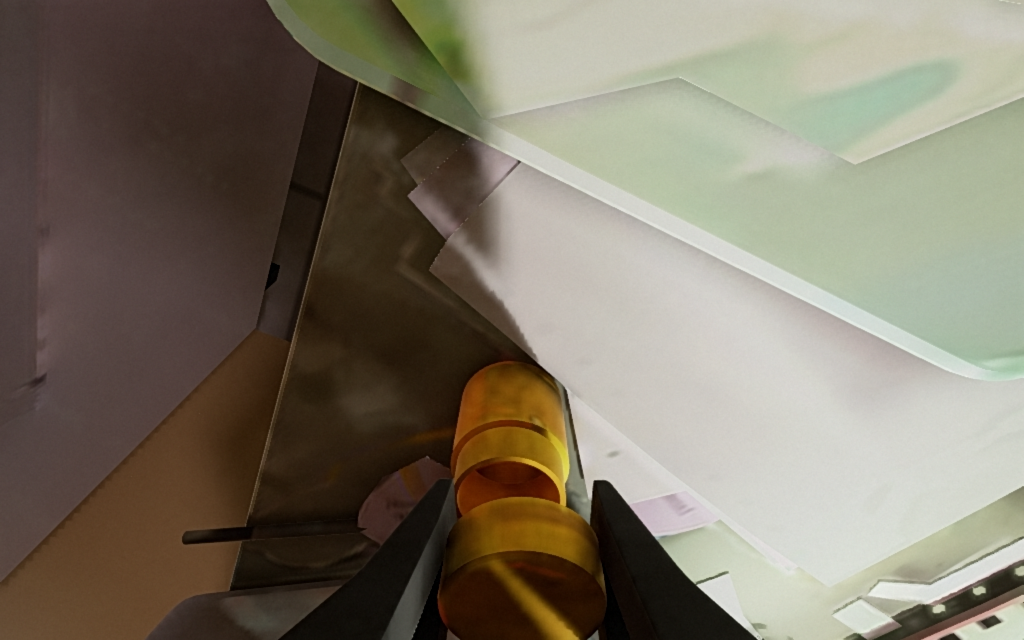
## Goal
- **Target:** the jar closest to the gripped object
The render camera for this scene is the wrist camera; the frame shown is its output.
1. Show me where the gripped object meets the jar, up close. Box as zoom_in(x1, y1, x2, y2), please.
zoom_in(400, 360, 660, 620)
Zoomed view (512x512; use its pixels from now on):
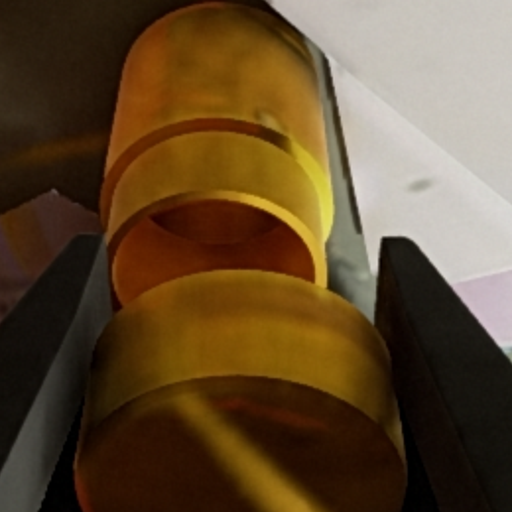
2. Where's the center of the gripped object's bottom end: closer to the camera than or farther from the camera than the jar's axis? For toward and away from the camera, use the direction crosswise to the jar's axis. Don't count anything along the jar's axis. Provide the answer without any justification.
Closer
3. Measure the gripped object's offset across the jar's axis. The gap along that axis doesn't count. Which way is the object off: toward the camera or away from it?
Toward the camera, 2.4 mm.
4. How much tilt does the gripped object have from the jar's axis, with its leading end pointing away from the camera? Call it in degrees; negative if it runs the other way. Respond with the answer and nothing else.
-0.6
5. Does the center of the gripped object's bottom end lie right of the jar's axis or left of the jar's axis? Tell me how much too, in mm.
Right, 2.9 mm
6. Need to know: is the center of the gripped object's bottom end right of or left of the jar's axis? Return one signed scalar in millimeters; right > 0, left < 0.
2.9
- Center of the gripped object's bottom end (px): (240, 380)
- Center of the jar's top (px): (214, 277)
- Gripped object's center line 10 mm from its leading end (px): (239, 480)
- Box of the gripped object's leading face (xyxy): [90, 269, 392, 478]
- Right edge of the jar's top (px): (328, 280)
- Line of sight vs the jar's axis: 45.5 degrees
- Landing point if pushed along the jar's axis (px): (241, 261)
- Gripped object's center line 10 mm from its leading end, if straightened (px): (240, 479)
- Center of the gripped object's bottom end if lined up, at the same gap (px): (210, 397)
